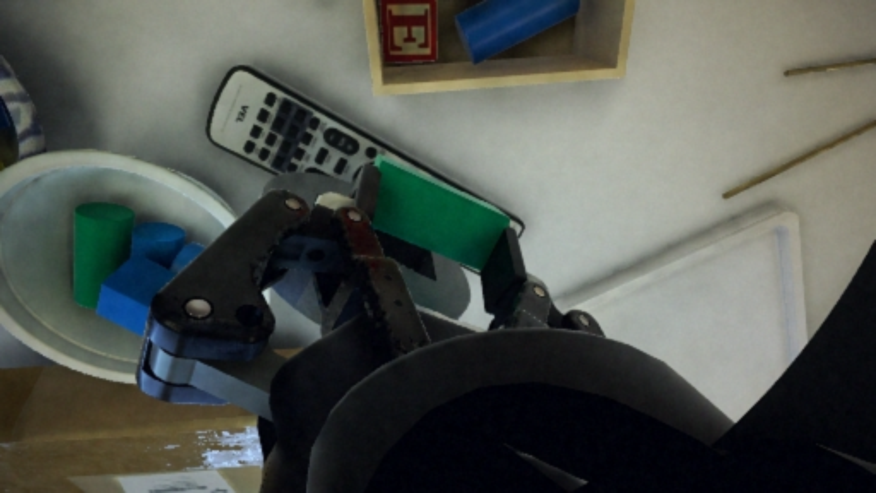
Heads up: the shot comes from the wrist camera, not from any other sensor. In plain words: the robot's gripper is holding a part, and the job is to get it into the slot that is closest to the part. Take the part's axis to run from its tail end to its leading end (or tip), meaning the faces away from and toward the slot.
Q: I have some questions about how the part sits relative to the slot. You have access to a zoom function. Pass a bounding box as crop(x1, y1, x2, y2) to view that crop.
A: crop(190, 60, 560, 430)
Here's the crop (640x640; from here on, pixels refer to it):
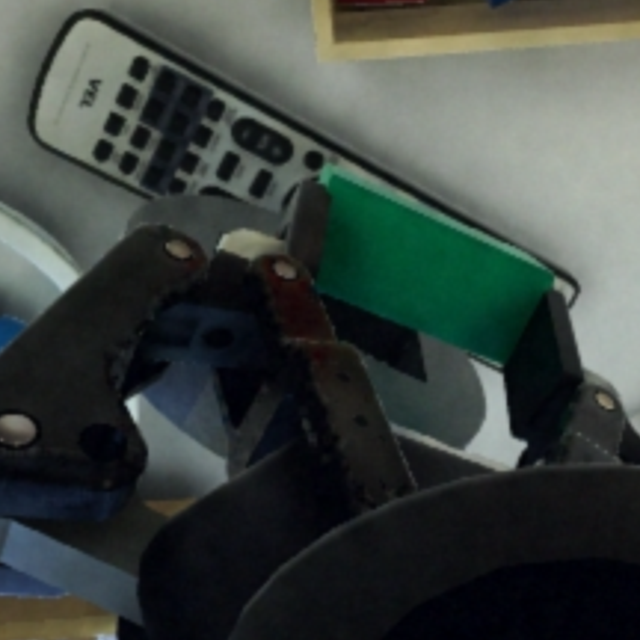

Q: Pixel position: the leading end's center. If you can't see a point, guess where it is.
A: (395, 311)

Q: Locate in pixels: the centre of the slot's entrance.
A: (323, 307)

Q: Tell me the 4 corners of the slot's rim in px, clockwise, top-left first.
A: (220, 231), (417, 330), (428, 384), (204, 277)

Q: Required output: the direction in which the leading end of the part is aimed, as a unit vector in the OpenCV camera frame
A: [-0.43, 0.88, 0.21]

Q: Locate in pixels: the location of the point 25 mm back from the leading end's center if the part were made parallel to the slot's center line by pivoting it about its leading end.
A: (448, 233)

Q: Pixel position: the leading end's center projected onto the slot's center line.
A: (347, 268)

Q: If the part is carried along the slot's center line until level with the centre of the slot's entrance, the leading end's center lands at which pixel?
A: (369, 350)

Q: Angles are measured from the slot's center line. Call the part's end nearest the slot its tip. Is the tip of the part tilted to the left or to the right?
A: The tip is tilted to the right.

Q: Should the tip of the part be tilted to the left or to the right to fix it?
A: The tip should be tilted to the left.

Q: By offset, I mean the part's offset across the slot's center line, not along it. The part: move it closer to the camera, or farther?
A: Farther

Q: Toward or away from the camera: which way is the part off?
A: Toward the camera

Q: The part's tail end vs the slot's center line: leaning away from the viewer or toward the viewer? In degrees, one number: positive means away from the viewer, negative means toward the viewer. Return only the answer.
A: 9

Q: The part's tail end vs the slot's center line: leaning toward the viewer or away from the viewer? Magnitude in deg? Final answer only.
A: away, 9°
